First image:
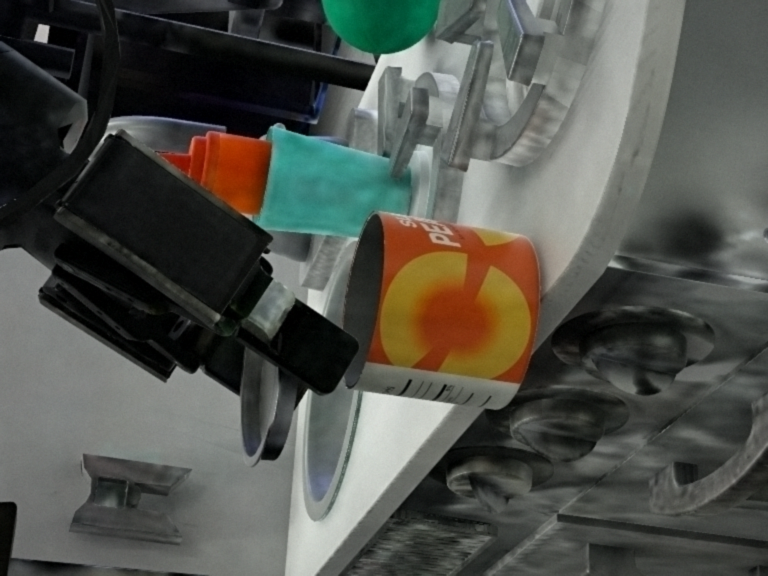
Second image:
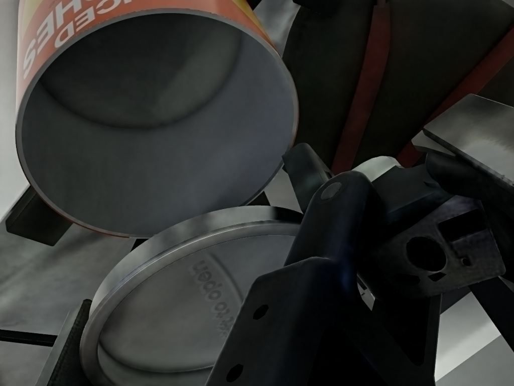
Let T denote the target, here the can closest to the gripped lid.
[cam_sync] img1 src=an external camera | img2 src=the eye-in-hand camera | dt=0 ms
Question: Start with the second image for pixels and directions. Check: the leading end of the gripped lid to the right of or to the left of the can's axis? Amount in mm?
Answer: Right, 1.7 mm
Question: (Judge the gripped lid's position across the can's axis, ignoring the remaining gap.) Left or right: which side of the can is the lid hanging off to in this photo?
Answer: right
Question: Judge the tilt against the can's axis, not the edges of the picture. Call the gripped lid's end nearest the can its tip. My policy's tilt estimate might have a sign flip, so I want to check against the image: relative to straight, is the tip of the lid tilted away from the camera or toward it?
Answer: The tip is tilted toward the camera.
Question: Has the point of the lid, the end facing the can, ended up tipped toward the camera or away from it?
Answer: Toward the camera
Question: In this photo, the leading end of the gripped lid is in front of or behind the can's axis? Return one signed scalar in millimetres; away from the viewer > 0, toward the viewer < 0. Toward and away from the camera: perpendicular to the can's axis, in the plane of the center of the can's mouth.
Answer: 31.3
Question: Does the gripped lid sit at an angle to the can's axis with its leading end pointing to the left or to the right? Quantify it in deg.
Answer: Left, 4 degrees
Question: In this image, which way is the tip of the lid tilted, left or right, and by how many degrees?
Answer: Left, 4 degrees
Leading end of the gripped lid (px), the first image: (280, 375)
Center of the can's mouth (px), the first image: (362, 299)
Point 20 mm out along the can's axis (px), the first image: (307, 290)
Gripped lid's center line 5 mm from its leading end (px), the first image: (266, 373)
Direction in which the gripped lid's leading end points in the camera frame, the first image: [0.96, 0.11, 0.27]
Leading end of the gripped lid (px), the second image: (218, 298)
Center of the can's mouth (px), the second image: (166, 139)
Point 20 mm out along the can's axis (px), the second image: (182, 198)
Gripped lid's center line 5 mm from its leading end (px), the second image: (224, 315)
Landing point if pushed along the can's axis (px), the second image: (198, 227)
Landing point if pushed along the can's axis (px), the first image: (346, 384)
